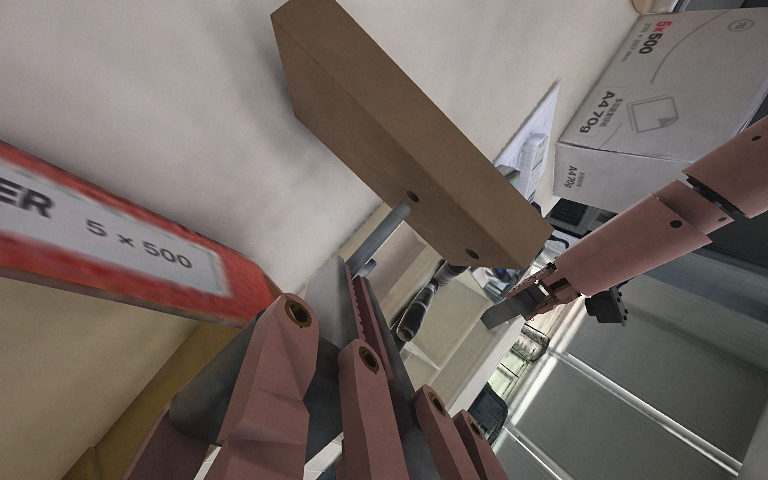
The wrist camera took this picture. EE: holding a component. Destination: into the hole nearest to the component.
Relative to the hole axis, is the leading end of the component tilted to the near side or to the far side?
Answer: Near side
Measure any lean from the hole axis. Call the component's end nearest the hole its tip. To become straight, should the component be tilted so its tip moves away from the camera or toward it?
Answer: It should be tilted so its tip moves away from the camera.
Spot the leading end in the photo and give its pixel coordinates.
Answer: (405, 205)
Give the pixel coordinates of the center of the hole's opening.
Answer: (412, 196)
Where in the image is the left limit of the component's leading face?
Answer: (399, 200)
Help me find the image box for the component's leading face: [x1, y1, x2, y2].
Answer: [399, 200, 411, 211]
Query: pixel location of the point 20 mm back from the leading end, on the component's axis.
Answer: (379, 235)
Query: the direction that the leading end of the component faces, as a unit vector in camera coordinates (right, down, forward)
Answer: [0.66, -0.75, 0.11]
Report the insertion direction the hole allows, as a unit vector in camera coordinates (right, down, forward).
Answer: [0.65, -0.73, 0.19]
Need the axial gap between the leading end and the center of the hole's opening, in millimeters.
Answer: 6.2
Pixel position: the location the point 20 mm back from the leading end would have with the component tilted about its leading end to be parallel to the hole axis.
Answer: (379, 234)
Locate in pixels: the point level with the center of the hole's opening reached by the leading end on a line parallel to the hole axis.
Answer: (413, 196)
